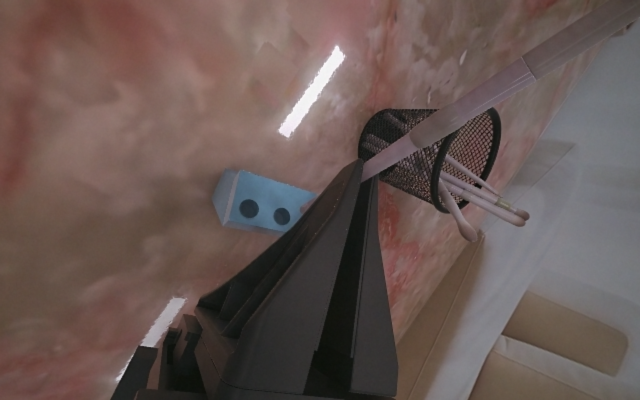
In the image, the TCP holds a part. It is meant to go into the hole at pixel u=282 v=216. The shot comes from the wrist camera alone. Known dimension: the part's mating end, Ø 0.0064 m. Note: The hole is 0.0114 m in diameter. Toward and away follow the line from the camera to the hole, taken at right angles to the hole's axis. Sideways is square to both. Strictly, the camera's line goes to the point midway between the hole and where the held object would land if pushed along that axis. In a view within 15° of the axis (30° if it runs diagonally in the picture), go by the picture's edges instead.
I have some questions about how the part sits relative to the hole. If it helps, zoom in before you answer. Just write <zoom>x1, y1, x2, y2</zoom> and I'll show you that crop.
<zoom>210, 180, 310, 280</zoom>
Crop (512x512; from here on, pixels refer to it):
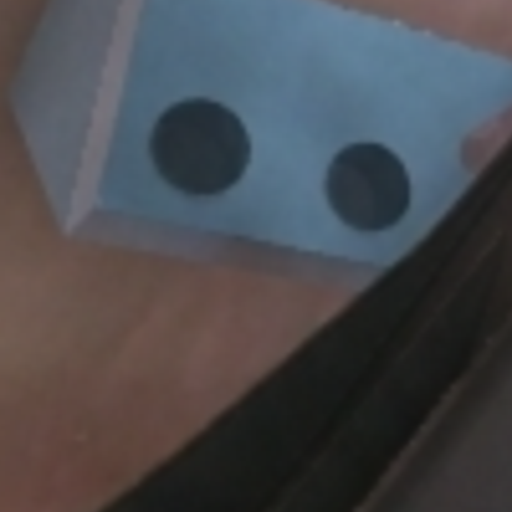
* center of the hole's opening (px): [368, 186]
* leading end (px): [472, 160]
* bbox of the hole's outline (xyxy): [324, 142, 410, 232]
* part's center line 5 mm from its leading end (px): [494, 147]
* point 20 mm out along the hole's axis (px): [440, 150]
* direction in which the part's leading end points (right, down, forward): [-0.56, 0.35, 0.75]
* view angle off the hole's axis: 26°
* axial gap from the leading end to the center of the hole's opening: 12.9 mm
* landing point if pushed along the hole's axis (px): [425, 182]
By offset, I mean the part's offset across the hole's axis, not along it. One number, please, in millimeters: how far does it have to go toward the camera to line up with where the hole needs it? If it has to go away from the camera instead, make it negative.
+7.4 mm
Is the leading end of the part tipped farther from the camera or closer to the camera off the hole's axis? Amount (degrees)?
closer, 5°
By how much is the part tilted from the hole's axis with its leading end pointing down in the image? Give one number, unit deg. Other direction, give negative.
4
